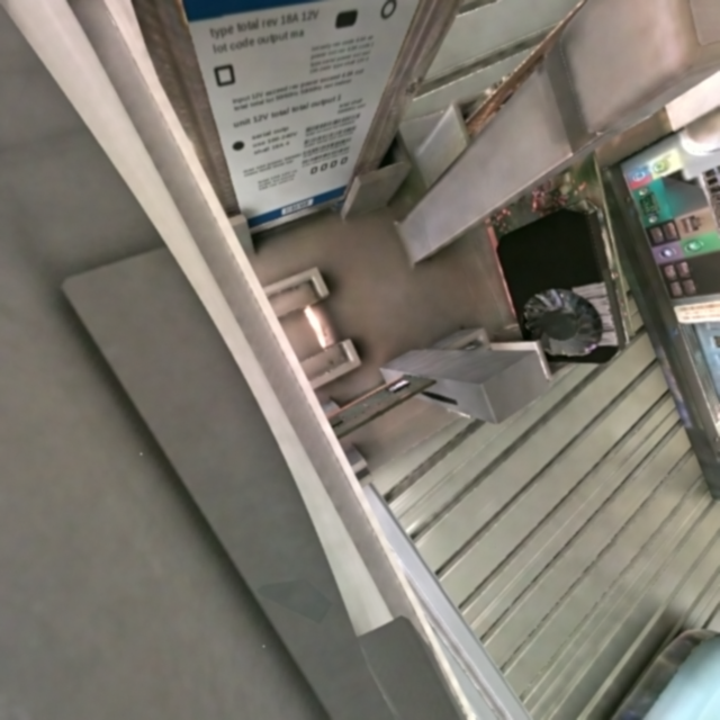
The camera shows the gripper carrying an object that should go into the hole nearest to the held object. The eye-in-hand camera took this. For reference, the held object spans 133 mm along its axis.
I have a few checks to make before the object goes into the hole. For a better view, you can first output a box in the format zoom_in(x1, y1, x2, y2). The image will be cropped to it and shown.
zoom_in(310, 320, 480, 490)
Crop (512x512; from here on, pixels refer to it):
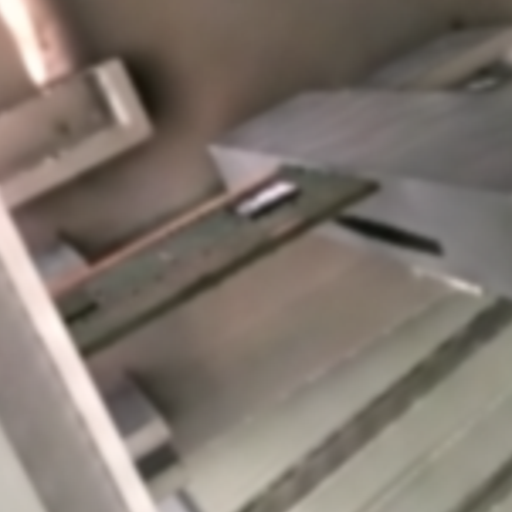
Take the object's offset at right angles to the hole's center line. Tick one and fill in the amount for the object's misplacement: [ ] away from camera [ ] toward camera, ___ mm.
Away from camera, 1.9 mm
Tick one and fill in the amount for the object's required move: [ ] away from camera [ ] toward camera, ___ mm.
Toward camera, 1.9 mm
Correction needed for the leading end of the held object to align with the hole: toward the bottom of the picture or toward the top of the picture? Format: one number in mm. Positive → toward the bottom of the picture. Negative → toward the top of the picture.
12.0
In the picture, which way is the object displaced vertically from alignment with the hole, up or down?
Up
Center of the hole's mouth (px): (379, 231)
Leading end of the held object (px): (327, 174)
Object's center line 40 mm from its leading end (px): (111, 294)
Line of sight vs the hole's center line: 66 degrees
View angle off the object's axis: 67 degrees
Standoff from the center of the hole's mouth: 1.5 mm
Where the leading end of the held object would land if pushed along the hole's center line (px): (335, 170)
